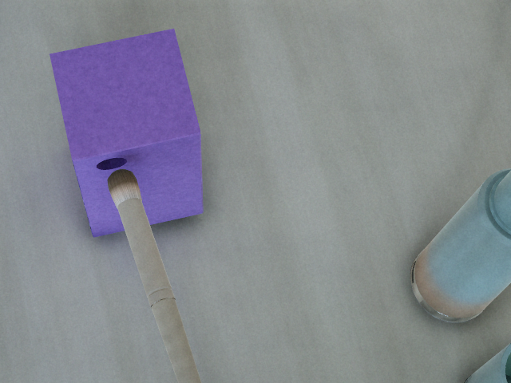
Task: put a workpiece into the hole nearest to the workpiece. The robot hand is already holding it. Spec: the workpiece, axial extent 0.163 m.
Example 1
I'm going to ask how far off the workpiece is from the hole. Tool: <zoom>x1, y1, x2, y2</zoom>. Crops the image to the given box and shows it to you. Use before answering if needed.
<zoom>20, 90, 200, 270</zoom>
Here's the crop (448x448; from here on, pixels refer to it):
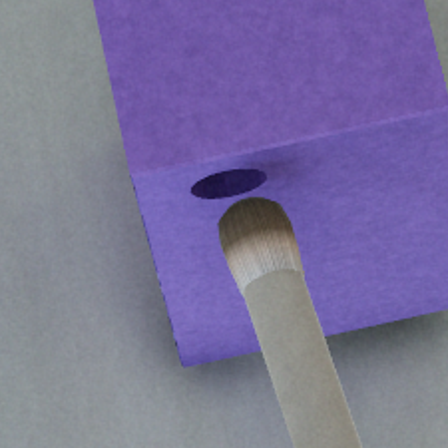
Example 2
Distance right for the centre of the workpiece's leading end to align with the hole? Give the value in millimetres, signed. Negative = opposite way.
-1.7
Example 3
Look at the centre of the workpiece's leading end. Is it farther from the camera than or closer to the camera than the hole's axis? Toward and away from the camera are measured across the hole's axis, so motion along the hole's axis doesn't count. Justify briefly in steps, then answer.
Leading end at [245, 203], hole at [228, 183]
Gap along the axis ≈ 6.2 mm
Pushed straight in, it lands at [236, 163]
Its miss has a component of 18.2 px closer to the camera
Scale that way ≈ 2.88 px/mm
Offset = 18.2 / 2.88 = 6.3 mm
Answer: Closer
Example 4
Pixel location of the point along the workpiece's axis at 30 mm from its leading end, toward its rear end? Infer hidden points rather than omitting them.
[309, 393]
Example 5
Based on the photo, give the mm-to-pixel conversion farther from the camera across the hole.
2.8
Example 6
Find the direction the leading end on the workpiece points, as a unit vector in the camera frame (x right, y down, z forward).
[-0.33, -0.86, 0.39]
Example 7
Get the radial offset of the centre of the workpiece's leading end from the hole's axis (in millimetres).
6.5 mm
